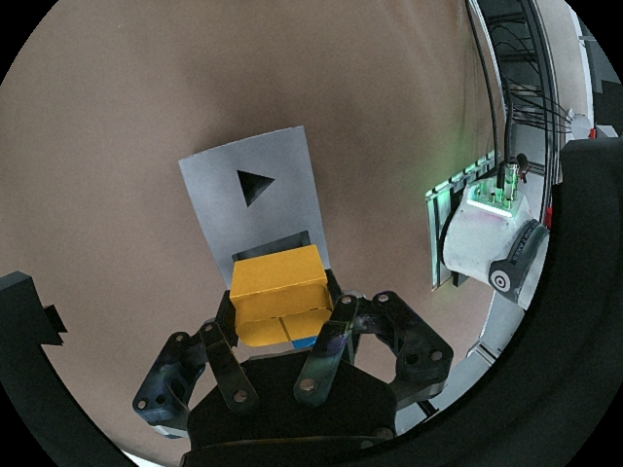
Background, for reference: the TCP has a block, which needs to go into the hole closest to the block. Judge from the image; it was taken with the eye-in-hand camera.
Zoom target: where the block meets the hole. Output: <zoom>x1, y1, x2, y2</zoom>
<zoom>200, 190, 350, 340</zoom>
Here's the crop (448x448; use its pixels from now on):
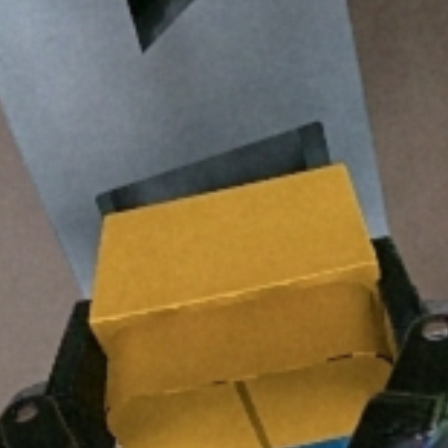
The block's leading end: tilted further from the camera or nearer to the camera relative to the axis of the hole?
Nearer
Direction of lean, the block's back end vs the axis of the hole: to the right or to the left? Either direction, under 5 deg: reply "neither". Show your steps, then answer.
Leading end at (236, 237)
50 mm back along its center line: (251, 392)
If it were straight, that would be at (292, 360)
The difference has a component of 51.2 px to the left
At about 4.89 px/mm, that's 51.2 / 4.89 = 10.5 mm
Its back end leans asin(10.5 / 50) = 12° that way, so its leading end points to the right
Final answer: Left
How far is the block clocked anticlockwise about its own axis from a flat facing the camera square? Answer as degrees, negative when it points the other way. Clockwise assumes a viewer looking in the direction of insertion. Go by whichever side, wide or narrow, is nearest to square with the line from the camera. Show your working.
Across its leading end, its midline runs from (123, 261) to (353, 211)
Square to the camera, that would run from (118, 245) to (354, 226)
So it's rolled about 10° anticlockwise
Final answer: 10
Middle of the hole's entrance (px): (224, 210)
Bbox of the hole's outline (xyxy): [93, 119, 343, 294]
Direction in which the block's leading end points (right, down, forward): [-0.16, -0.52, 0.84]
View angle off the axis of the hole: 31 deg
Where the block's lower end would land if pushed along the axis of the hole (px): (223, 208)
